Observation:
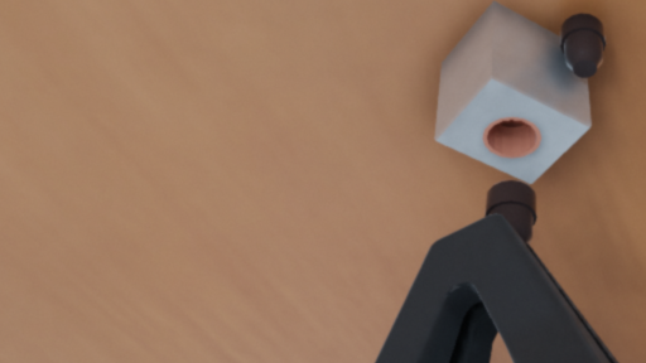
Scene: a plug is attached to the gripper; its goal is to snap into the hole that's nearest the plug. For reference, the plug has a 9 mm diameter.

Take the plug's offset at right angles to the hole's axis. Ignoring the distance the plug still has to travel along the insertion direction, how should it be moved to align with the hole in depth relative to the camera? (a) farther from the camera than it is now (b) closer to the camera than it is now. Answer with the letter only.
a
